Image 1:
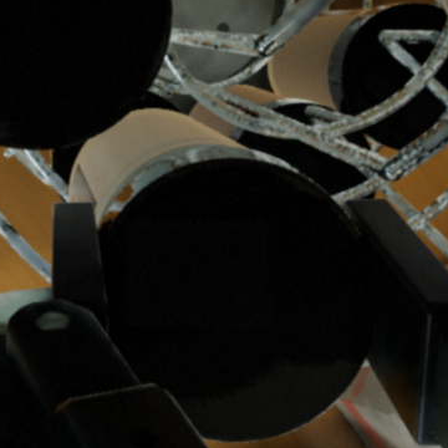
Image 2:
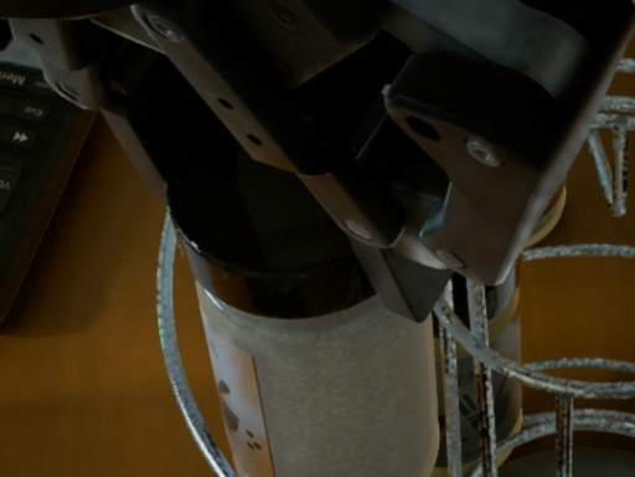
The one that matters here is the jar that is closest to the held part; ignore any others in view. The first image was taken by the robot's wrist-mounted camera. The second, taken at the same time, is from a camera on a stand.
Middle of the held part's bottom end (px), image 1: [221, 278]
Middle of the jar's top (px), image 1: [209, 263]
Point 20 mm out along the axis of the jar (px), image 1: [235, 296]
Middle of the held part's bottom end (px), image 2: [303, 214]
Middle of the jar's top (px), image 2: [307, 239]
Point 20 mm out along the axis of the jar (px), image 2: [297, 171]
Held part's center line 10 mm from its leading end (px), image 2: [295, 179]
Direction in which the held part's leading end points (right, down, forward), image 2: [0.14, 0.59, 0.79]
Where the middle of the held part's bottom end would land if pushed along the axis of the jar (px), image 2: [307, 241]
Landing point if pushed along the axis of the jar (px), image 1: [211, 265]

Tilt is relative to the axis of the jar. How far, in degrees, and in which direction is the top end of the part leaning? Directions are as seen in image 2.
3° to the left

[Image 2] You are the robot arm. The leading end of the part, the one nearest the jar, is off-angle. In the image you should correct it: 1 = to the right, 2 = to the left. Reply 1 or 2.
2

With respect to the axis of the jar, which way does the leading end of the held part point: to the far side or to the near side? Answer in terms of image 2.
Near side

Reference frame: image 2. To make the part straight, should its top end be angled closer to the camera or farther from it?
It should be angled closer to the camera.
